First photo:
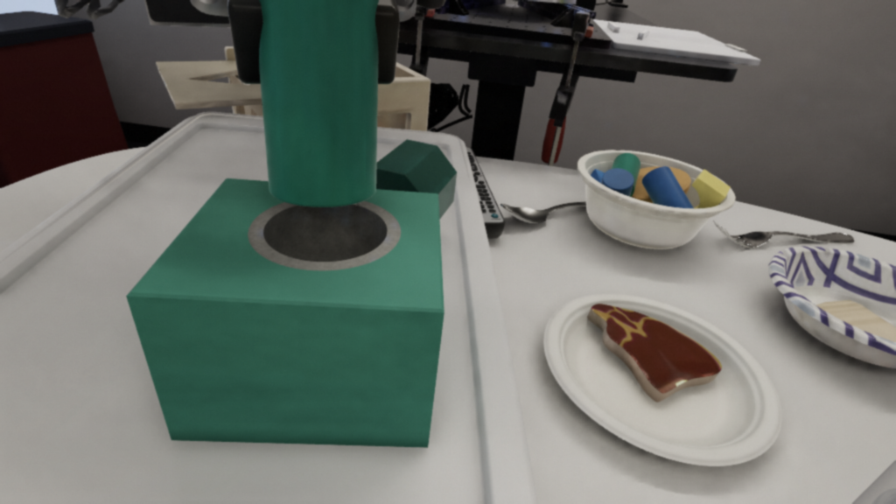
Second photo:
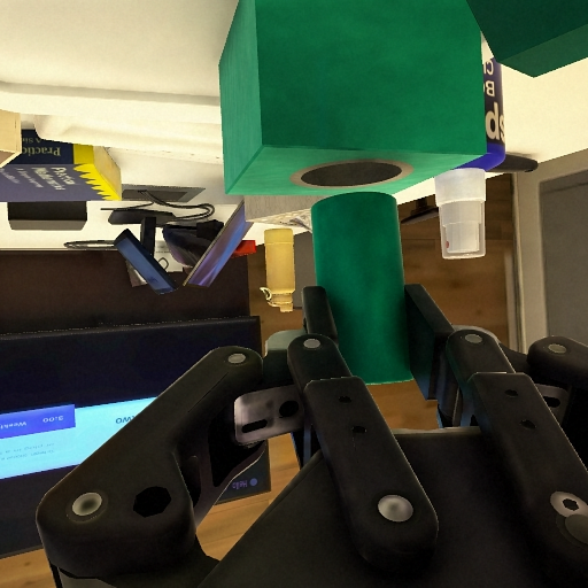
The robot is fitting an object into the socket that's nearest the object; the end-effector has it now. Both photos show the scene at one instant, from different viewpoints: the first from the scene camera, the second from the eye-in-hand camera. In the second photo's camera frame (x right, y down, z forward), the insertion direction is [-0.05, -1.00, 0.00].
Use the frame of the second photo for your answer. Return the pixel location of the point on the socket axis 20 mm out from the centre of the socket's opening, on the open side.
[353, 233]

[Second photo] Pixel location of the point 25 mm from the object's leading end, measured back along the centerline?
[359, 277]

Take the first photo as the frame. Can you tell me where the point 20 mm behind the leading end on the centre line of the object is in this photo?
[321, 118]

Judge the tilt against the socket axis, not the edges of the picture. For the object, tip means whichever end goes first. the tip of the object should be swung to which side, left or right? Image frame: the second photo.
right

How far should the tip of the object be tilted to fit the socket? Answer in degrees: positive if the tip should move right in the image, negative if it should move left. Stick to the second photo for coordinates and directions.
+2°

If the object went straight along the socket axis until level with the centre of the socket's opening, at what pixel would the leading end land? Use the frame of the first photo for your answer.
[325, 223]

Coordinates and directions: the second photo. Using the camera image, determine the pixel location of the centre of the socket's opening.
[350, 175]

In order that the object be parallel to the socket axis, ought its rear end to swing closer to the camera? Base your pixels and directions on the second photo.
No

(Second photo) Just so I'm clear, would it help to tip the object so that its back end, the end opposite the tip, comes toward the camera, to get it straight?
No

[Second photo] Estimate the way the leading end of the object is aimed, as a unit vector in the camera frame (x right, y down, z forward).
[-0.07, -0.99, 0.12]

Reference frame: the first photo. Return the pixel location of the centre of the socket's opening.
[327, 228]

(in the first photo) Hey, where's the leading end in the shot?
[324, 190]

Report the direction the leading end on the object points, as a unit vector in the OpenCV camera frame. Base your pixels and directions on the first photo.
[-0.08, 0.90, 0.42]

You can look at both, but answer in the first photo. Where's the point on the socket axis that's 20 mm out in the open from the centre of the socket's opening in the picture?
[324, 164]

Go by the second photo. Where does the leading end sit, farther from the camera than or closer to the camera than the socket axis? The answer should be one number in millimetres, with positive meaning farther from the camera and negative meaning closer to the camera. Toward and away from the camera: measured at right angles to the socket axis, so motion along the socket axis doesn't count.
-3

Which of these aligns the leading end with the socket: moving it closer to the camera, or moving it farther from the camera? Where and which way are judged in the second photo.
Farther

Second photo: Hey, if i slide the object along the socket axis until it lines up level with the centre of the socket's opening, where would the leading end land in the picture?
[351, 173]

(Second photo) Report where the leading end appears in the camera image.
[353, 204]
